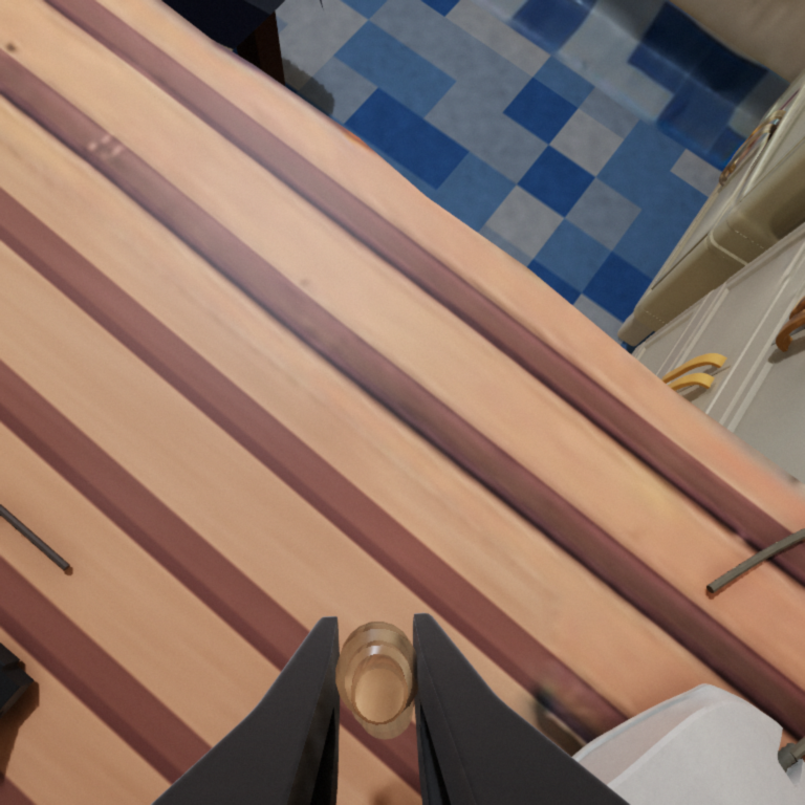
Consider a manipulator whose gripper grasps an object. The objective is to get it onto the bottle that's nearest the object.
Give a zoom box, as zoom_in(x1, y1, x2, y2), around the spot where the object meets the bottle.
zoom_in(260, 460, 530, 730)
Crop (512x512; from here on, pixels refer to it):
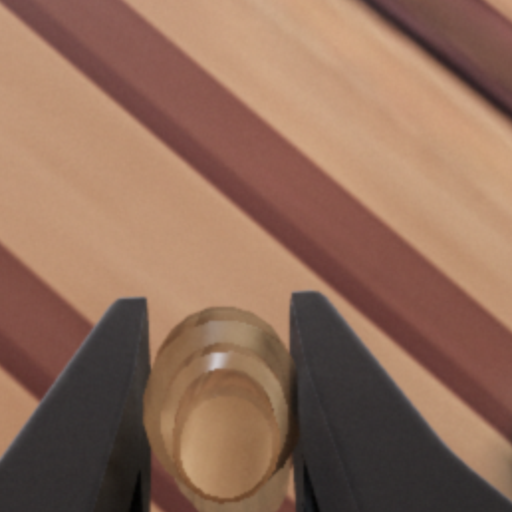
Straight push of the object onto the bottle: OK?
No. Swing the object's tail end 2° right, pivoting on its leading end. Move the object 1.9 mm right and 9.3 mm down in the image. Then slide it straight on.
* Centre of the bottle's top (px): [238, 472]
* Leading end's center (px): [222, 382]
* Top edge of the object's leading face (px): [223, 305]
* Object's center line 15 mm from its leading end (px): [223, 410]
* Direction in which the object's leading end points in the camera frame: [-0.05, 0.26, 0.96]
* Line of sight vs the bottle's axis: 14°
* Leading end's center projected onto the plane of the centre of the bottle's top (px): [220, 373]
